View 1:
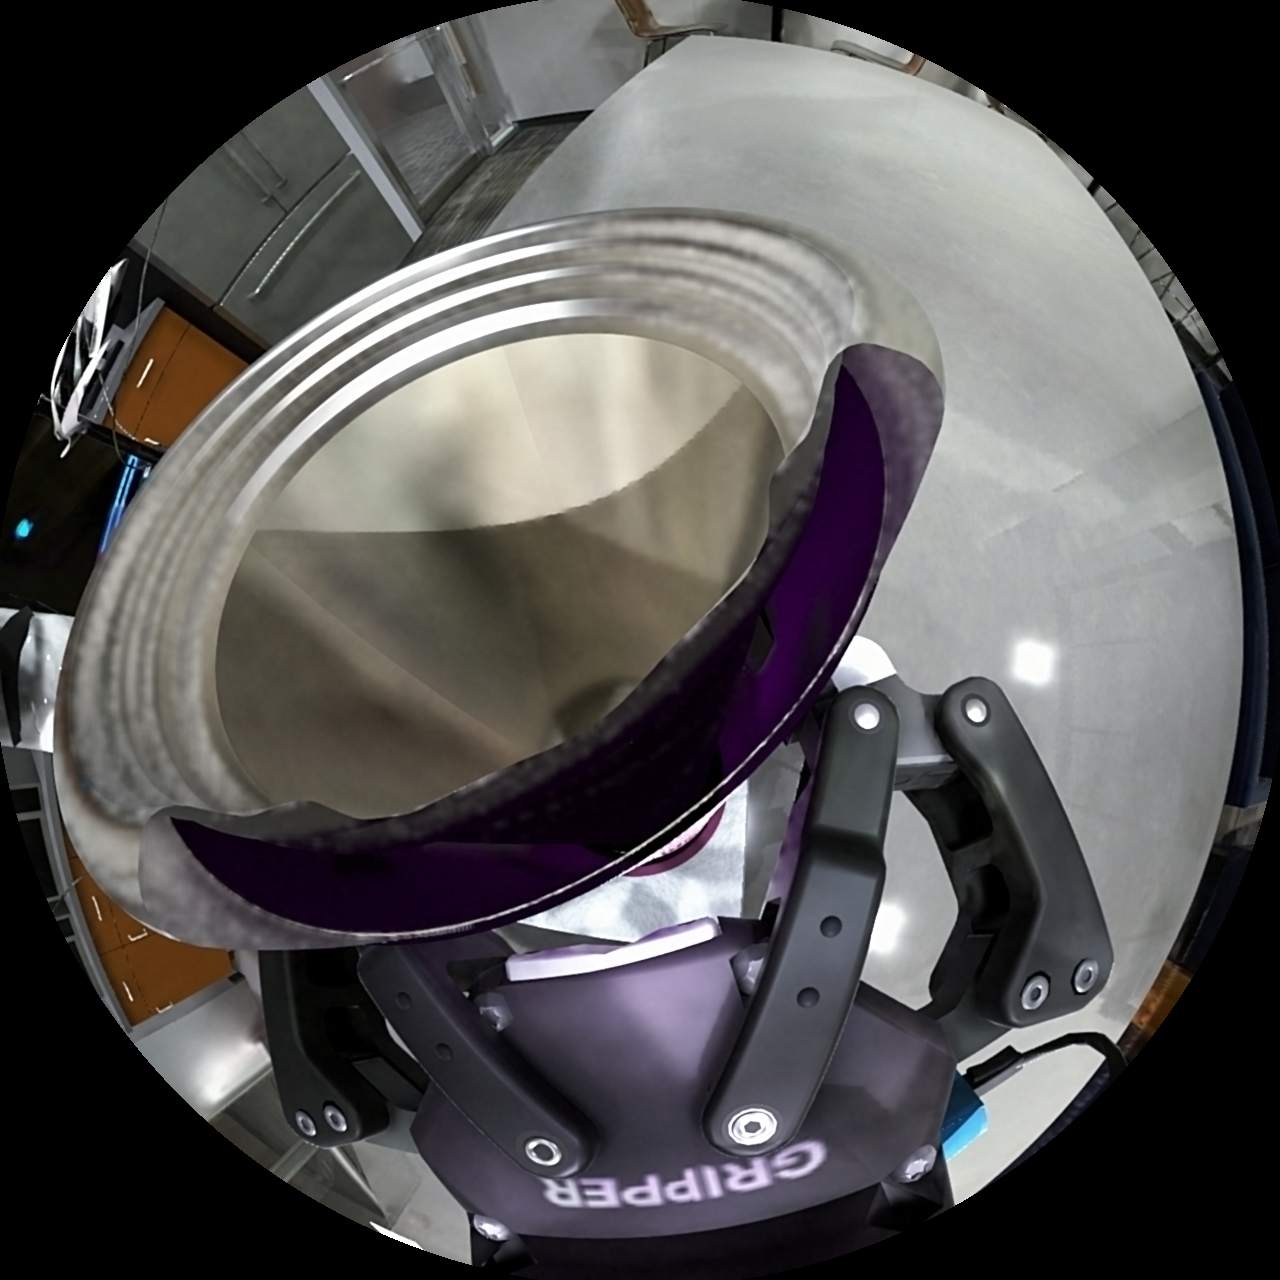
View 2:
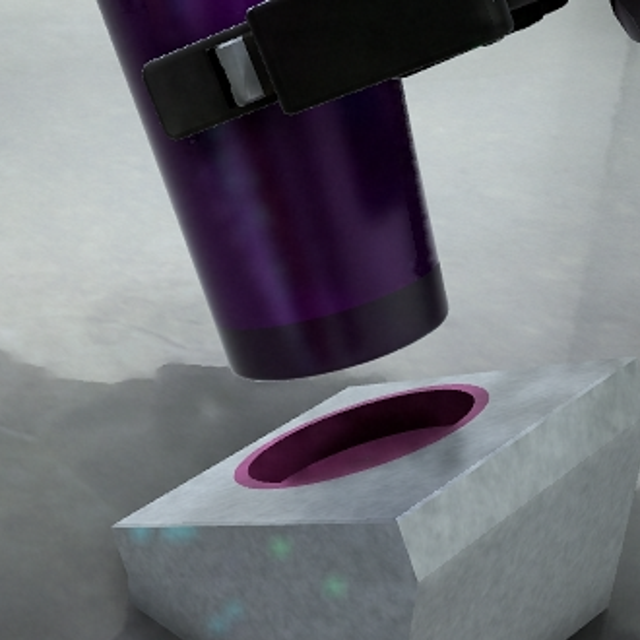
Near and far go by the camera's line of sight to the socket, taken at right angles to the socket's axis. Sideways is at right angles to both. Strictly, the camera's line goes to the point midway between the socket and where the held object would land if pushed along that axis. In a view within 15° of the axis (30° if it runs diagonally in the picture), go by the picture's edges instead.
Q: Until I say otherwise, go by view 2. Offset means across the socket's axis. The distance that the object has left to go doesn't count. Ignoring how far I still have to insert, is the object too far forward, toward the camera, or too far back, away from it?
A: It's too far back.
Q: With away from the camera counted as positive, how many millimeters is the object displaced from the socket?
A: 0.8 mm
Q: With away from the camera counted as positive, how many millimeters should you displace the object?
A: -0.8 mm
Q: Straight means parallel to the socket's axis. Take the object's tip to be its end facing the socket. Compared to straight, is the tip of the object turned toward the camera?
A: No
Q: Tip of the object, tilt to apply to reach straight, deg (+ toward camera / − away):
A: 4°
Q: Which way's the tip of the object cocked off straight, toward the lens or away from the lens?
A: Away
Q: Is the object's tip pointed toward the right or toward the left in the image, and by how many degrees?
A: Toward the left, 3°
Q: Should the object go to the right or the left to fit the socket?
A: It should go to the left.
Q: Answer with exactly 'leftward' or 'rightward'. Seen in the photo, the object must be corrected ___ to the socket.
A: leftward
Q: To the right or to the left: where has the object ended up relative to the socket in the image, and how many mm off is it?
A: To the right, 3.2 mm
